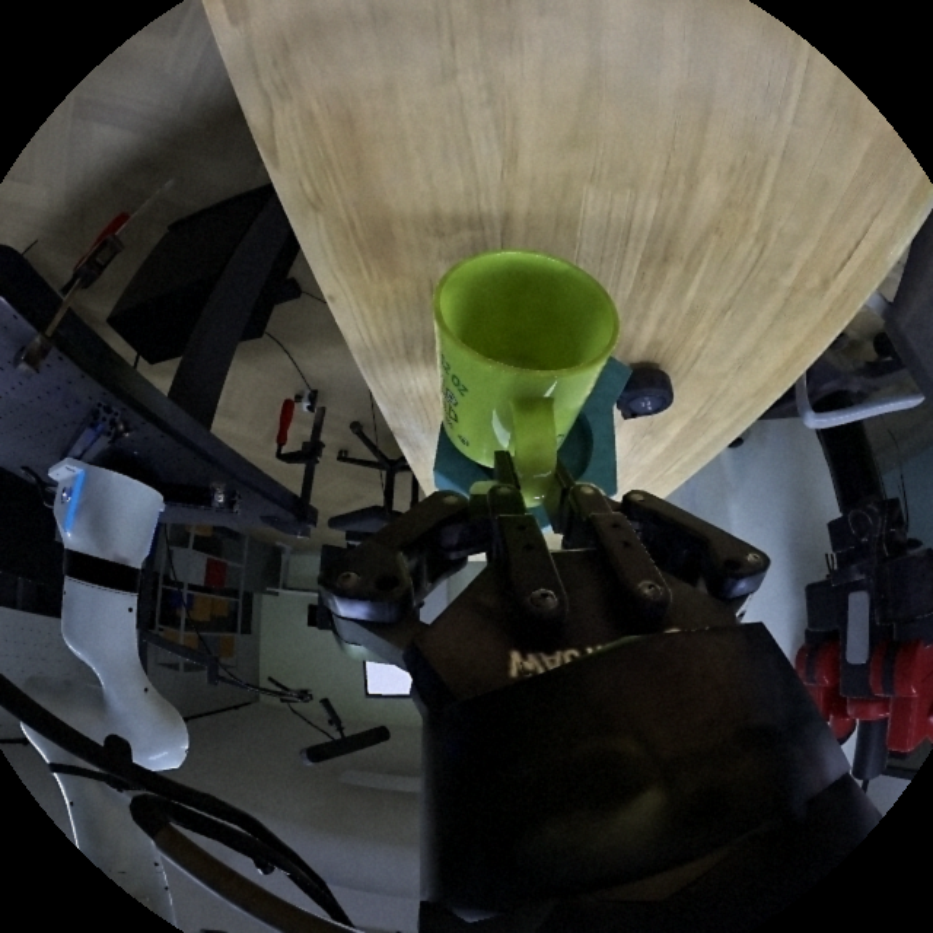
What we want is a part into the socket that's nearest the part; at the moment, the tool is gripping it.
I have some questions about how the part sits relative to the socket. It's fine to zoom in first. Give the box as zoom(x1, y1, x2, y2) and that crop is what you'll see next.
zoom(270, 200, 630, 560)
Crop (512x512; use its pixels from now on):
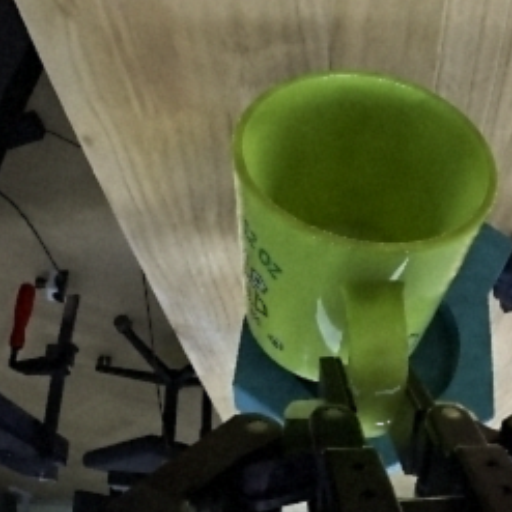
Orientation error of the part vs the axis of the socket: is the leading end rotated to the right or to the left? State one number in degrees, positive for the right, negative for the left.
1.1
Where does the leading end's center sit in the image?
(336, 300)
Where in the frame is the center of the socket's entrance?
(372, 331)
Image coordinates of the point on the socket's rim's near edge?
(346, 414)
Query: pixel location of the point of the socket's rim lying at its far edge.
(394, 261)
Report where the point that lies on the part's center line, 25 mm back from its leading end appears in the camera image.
(343, 269)
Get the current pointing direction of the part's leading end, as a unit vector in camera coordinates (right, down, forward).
[-0.02, 0.39, 0.92]
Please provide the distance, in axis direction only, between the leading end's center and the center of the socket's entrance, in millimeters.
14.0 mm
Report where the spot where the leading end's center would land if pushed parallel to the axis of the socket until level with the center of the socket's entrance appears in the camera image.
(332, 315)
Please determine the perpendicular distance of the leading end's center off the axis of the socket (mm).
20.8 mm
